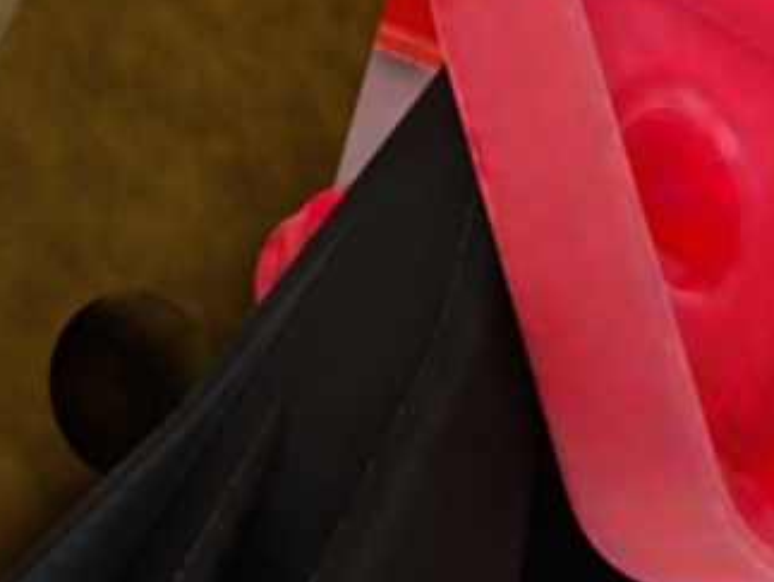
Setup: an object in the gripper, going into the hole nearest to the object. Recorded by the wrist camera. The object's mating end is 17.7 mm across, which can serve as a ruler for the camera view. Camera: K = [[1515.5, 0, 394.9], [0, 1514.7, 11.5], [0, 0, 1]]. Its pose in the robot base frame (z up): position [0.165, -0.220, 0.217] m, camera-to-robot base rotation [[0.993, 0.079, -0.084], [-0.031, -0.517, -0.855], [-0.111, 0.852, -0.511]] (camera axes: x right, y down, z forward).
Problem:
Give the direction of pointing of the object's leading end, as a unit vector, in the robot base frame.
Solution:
[-0.65, -0.76, -0.06]

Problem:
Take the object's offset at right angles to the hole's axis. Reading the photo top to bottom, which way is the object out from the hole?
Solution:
Toward the top

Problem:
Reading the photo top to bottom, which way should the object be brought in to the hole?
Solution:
Toward the bottom

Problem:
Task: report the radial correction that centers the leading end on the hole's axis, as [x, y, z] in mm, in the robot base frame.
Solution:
[-6.1, 4.9, 7.5]

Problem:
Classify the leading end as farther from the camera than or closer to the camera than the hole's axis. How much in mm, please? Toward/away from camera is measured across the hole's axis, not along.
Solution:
11 mm farther

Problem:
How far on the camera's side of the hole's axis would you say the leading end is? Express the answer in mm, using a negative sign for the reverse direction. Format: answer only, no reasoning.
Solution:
-11

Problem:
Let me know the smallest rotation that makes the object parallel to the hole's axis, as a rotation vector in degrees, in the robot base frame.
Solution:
[-3, 2, 2]

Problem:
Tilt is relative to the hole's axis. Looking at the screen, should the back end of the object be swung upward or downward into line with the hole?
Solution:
upward

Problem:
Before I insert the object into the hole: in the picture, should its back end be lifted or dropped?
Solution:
Lifted

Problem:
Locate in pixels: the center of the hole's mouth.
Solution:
(137, 384)

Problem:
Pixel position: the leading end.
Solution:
(317, 295)

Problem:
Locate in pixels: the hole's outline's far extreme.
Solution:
(213, 355)

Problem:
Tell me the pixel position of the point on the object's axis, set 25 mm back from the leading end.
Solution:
(494, 247)

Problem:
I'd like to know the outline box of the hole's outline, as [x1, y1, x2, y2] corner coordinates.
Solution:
[49, 290, 219, 483]

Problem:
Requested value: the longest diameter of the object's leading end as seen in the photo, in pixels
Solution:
167

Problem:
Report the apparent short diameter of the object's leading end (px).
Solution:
133

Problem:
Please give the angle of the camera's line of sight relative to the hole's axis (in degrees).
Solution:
30

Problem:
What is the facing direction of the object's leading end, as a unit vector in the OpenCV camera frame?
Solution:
[-0.61, 0.29, 0.73]

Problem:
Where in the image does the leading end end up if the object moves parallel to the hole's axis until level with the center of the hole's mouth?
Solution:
(218, 333)

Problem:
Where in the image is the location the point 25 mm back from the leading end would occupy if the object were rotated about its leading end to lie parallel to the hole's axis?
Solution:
(490, 228)
